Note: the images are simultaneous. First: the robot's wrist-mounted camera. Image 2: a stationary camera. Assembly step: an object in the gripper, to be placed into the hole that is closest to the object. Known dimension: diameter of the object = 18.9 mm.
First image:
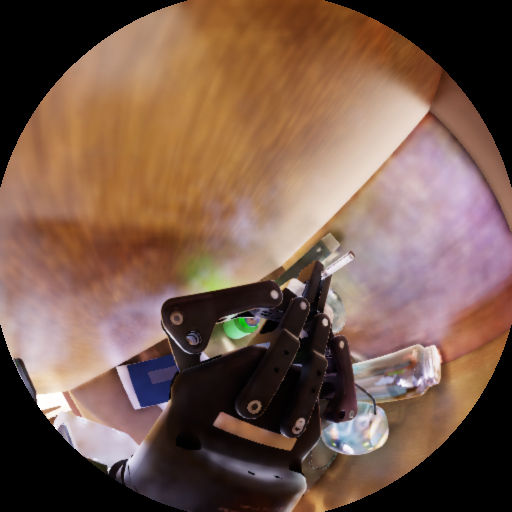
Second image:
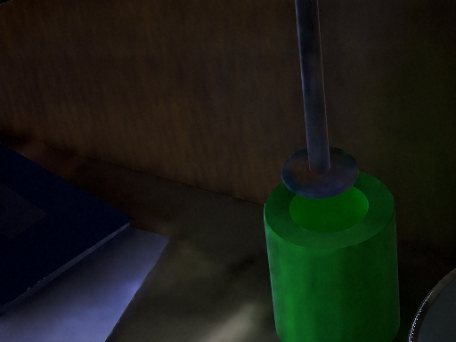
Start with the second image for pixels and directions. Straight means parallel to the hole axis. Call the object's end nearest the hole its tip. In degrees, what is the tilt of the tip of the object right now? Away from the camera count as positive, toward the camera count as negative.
+2°
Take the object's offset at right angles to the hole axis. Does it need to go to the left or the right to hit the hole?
right
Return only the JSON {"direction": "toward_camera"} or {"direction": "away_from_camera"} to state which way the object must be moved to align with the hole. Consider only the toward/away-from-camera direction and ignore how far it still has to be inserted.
{"direction": "away_from_camera"}
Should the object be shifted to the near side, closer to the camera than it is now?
No
